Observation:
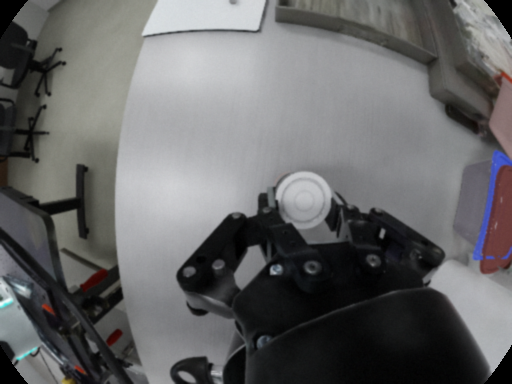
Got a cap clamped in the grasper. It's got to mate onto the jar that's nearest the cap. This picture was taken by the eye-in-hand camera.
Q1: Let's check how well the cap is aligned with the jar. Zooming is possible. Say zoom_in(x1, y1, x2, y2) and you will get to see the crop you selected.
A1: zoom_in(240, 140, 350, 250)
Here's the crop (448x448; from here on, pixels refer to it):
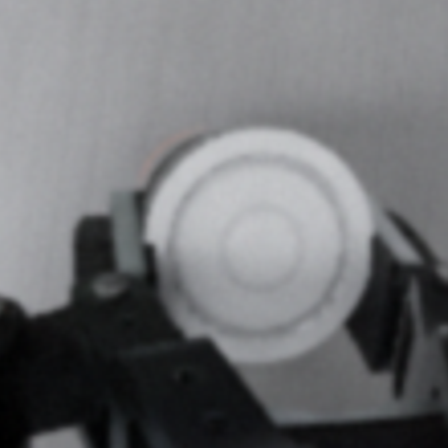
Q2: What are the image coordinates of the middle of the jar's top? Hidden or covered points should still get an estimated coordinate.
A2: (239, 230)
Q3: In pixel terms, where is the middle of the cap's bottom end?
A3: (247, 236)
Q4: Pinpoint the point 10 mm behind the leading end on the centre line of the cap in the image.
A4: (259, 245)
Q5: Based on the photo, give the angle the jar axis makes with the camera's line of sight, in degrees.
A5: 10°
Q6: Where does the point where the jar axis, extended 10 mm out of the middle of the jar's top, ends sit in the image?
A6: (247, 237)
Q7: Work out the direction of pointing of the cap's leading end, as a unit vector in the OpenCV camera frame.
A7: [0.02, -0.14, 0.99]
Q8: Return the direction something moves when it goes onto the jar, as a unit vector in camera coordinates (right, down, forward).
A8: [0.07, -0.10, 0.99]
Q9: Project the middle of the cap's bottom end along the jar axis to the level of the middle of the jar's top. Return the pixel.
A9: (240, 229)
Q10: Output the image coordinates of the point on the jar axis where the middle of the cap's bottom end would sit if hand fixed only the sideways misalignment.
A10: (246, 237)
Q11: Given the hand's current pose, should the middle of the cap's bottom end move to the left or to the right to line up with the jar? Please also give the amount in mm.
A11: Left, 0.2 mm
